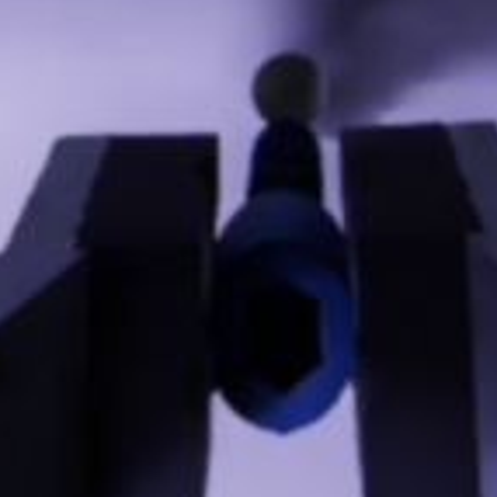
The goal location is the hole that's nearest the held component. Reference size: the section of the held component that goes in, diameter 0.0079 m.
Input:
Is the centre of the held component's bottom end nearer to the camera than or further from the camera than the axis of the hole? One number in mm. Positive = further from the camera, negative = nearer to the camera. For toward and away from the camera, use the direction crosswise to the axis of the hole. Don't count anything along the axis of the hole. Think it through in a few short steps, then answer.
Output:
Leading end at (286,157), hole at (289,92)
Gap along the axis ≈ 5.7 mm
Pushed straight in, it lands at (287,120)
Its miss has a component of 28.5 px further from the camera
Scale that way ≈ 8.5 px/mm
Offset = 28.5 / 8.5 = 3.4 mm
Answer: +3.4
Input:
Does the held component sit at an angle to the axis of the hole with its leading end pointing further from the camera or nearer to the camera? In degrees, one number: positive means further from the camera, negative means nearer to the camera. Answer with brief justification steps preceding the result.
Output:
Leading end at (286,157)
20 mm back along its center line: (282,270)
If it were straight, that would be at (279,334)
The difference has a component of 57.7 px nearer to the camera
At about 11.7 px/mm, that's 57.7 / 11.7 = 4.9 mm
Its tail end leans asin(4.9 / 20) = 14° that way, so its leading end points further from the camera
Answer: +14
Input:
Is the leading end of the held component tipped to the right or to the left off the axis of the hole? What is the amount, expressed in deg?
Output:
0°
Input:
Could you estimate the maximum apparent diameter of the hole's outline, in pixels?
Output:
76 px
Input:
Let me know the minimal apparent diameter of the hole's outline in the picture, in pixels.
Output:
72 px
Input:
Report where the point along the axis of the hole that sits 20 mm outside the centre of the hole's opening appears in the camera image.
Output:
(283,238)
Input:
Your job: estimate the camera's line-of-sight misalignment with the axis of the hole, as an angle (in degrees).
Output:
34°
